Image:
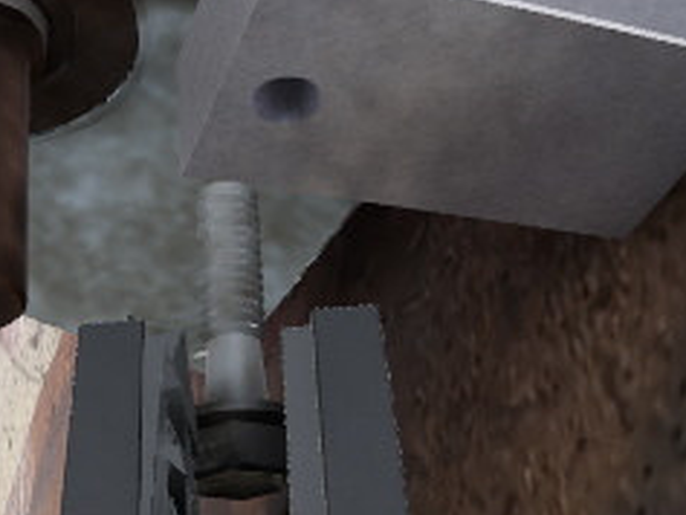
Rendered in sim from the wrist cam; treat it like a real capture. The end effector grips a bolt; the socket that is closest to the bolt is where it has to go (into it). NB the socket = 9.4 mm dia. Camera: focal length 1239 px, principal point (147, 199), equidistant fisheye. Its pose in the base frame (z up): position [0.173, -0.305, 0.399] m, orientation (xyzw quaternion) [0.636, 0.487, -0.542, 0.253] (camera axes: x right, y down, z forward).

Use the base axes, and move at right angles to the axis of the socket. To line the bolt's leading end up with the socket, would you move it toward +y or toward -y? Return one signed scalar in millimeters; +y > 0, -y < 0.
3
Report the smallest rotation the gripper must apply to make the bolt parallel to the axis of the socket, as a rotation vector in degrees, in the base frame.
[0, -2, 4]
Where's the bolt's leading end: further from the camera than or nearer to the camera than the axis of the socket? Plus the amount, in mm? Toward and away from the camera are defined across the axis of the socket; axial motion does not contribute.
nearer, 1 mm
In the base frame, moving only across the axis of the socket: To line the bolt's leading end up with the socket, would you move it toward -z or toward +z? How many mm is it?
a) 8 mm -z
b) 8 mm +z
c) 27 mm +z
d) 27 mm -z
a
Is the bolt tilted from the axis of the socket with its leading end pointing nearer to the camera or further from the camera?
nearer
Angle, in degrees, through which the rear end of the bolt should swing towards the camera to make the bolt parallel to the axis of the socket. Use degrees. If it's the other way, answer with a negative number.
4
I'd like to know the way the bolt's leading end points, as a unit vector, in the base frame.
[-0.99, -0.12, 0.03]
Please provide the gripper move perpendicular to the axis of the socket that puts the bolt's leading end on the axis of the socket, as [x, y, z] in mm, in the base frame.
[-0.5, 2.8, -8.1]
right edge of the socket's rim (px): (322, 98)
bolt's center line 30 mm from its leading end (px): (237, 425)
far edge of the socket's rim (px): (287, 123)
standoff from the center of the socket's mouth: 16 mm
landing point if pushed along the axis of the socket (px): (221, 99)
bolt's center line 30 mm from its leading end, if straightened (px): (237, 417)
